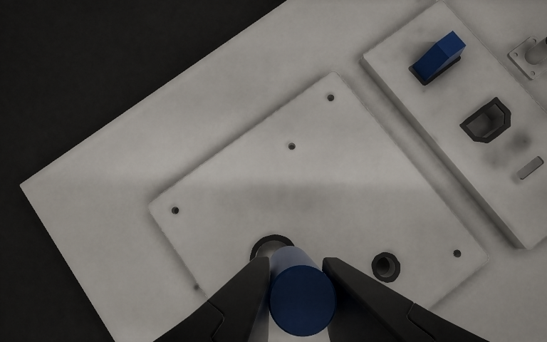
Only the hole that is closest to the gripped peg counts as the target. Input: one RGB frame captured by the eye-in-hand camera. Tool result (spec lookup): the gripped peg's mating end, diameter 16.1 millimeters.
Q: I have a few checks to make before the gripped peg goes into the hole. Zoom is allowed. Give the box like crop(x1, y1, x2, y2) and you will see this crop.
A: crop(240, 220, 350, 330)
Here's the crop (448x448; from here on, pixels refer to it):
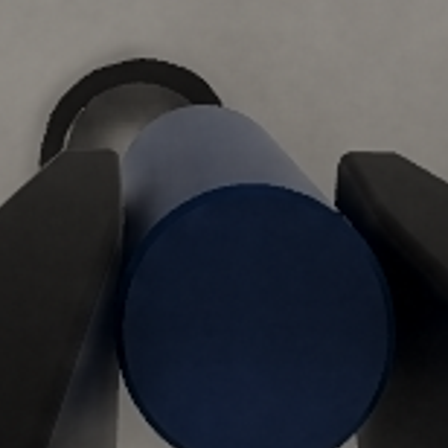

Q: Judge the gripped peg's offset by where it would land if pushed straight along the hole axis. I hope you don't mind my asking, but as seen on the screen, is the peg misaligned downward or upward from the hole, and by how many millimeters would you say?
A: Downward, 0.9 mm

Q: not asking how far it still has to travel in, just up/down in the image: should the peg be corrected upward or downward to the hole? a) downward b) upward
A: b

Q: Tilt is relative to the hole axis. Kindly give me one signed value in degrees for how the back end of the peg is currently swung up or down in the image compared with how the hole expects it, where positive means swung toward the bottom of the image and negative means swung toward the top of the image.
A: +4°

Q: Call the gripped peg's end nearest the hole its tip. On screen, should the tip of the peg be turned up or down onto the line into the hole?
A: down
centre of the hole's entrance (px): (139, 162)
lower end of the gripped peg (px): (203, 194)
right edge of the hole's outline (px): (218, 162)
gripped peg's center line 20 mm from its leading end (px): (220, 235)
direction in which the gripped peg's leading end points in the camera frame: [-0.02, 0.11, 0.99]
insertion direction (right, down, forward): [0.03, 0.17, 0.98]
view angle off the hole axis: 4°

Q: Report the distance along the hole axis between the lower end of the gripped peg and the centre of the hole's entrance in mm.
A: Hard to tell when looking along the axis: probably 15 to 32 mm. A look from the side would settle it.
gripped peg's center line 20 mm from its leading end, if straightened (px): (208, 219)
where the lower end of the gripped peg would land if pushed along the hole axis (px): (199, 170)
